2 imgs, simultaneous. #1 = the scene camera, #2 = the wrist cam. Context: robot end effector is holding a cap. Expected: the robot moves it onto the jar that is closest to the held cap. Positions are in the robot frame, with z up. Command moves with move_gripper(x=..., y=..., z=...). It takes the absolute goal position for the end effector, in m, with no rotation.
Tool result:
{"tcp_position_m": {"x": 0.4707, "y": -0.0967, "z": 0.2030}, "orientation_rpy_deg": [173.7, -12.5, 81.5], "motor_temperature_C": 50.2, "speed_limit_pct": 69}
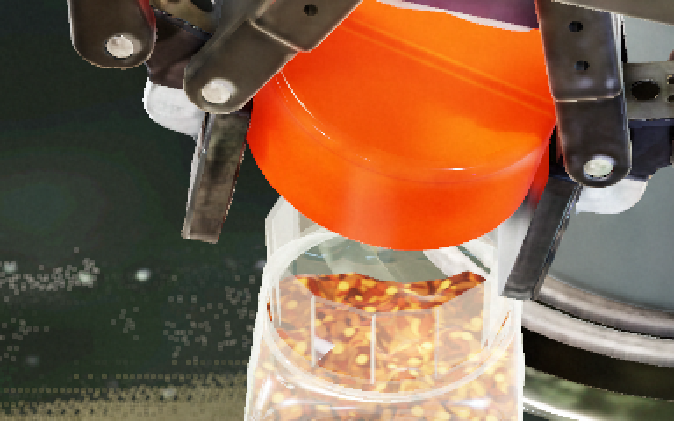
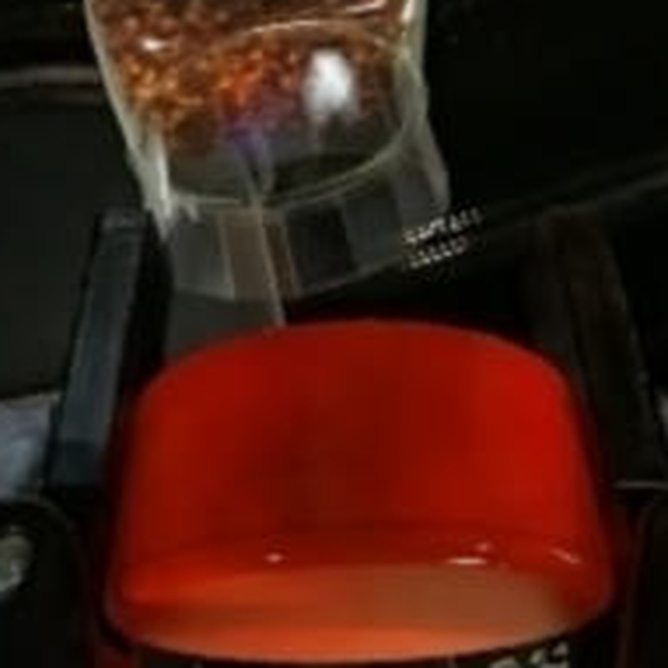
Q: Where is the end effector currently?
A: {"x": 0.4707, "y": -0.0967, "z": 0.2030}
